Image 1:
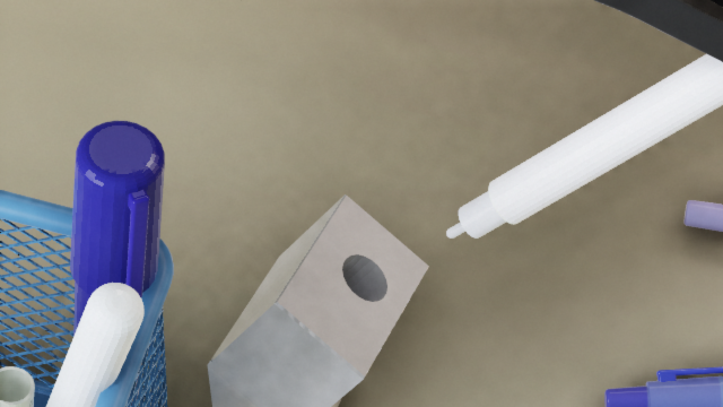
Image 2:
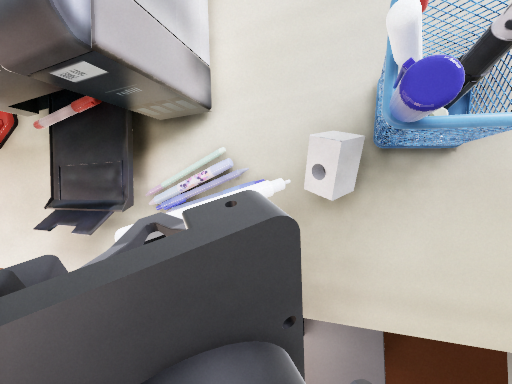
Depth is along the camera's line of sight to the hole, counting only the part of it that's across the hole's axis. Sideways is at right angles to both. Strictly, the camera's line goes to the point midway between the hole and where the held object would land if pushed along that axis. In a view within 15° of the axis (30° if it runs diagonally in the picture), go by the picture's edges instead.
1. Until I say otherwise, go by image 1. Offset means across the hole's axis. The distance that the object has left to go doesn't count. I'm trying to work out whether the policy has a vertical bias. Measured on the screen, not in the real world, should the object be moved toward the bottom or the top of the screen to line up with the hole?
Top
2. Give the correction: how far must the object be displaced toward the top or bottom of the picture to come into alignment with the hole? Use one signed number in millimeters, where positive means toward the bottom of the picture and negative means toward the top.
-6 mm
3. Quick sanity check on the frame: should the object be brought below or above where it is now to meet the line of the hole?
Above
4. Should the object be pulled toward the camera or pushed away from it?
pulled
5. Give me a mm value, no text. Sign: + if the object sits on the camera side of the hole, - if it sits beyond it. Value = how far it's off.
-5
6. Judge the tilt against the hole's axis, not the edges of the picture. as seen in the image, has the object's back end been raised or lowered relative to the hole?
it's been lowered.
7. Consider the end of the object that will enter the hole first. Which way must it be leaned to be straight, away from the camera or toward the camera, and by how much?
Away from the camera, 10.0°
